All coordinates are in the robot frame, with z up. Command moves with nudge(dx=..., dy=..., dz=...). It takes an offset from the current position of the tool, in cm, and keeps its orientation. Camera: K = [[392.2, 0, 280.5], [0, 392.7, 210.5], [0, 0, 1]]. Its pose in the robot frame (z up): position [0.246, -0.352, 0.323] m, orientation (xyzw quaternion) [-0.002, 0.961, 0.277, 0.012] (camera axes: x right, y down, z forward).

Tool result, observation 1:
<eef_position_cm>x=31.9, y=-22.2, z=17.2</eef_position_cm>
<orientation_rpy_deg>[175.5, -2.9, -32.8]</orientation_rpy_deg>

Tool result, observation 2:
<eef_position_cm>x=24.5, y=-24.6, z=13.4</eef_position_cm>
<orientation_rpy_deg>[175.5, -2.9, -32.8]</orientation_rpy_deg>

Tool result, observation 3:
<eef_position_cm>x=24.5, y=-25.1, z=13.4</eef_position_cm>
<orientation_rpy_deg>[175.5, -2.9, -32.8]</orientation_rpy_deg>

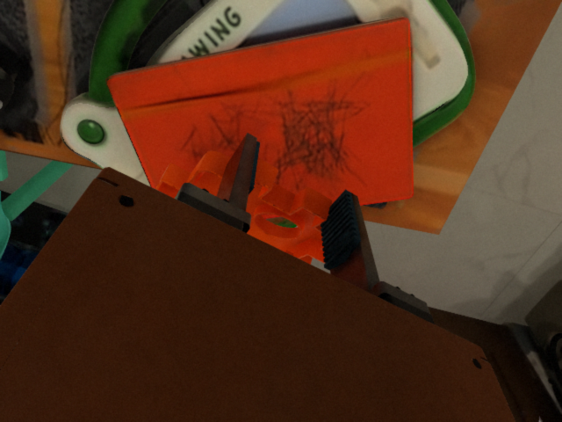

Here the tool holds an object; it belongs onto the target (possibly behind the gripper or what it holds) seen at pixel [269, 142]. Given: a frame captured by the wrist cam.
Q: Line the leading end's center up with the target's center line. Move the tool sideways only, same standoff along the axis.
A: nudge(dx=-0.9, dy=-2.7, dz=0.0)
